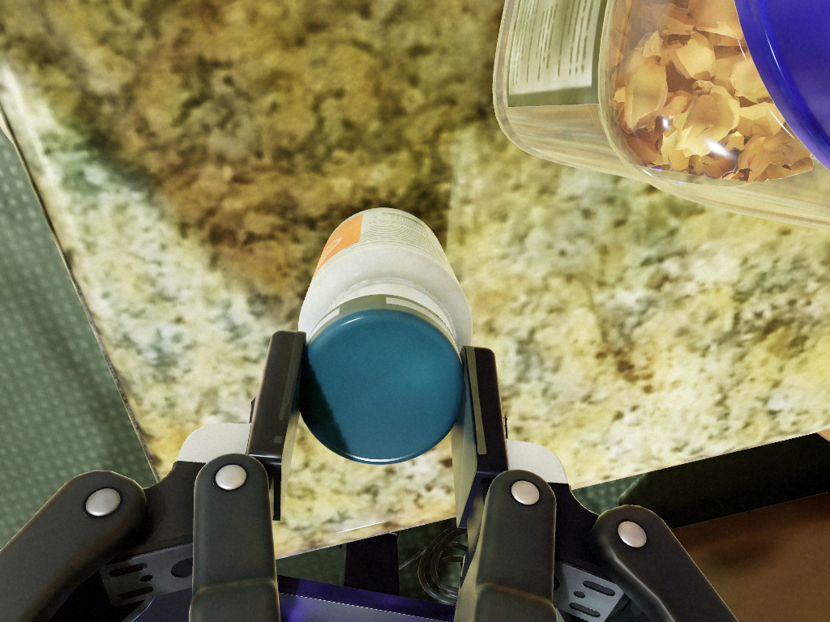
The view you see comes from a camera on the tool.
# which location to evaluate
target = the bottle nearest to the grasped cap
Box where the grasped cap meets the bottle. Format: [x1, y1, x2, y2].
[170, 180, 490, 500]
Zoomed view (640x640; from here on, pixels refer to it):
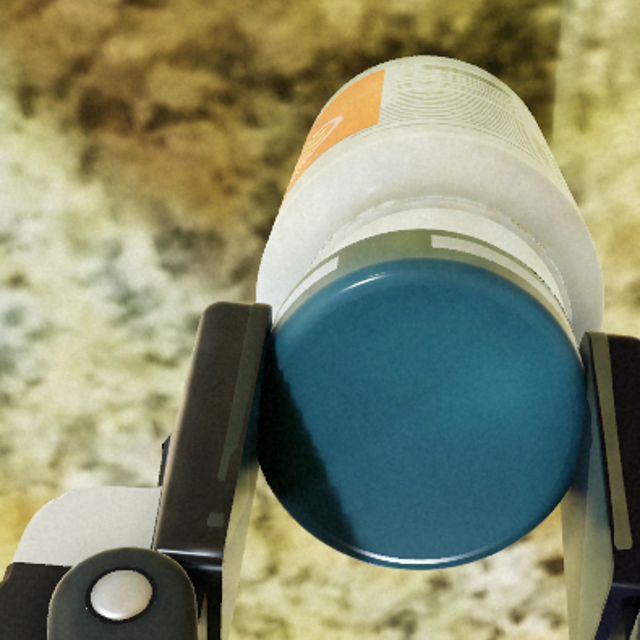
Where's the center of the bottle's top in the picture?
(434, 372)
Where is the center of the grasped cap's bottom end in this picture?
(421, 378)
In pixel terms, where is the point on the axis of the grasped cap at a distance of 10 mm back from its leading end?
(421, 412)
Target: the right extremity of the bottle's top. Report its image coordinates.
(579, 366)
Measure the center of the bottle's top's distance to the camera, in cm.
15.7 cm
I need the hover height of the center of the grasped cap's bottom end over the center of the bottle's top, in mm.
2.7 mm
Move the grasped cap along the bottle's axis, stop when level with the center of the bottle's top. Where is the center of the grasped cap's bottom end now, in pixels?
(420, 369)
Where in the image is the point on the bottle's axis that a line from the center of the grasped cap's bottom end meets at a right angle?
(435, 381)
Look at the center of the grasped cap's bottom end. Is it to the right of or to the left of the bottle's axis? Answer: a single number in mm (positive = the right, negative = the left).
-1.7
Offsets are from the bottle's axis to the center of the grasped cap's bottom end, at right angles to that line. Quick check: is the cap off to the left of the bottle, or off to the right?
It's off to the left.
